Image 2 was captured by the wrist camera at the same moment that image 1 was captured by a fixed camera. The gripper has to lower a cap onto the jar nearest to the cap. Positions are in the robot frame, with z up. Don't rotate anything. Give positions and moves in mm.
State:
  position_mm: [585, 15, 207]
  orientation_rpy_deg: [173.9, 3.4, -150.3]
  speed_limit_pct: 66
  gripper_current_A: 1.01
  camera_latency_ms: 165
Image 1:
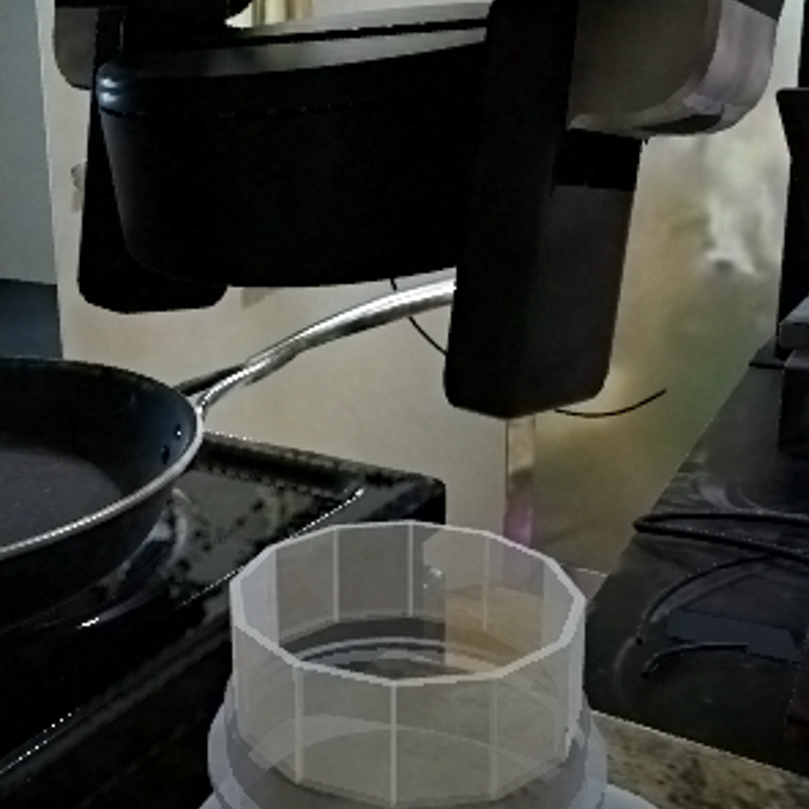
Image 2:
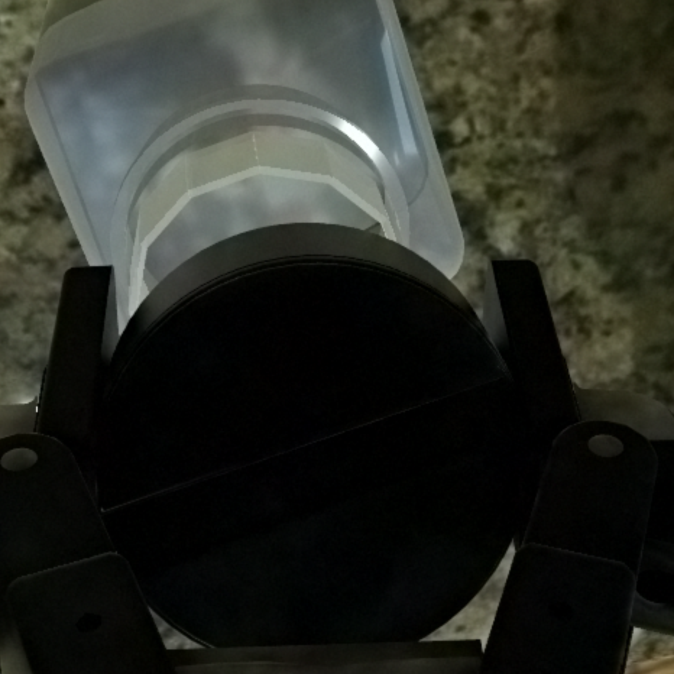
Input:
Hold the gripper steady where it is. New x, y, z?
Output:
[585, 15, 207]
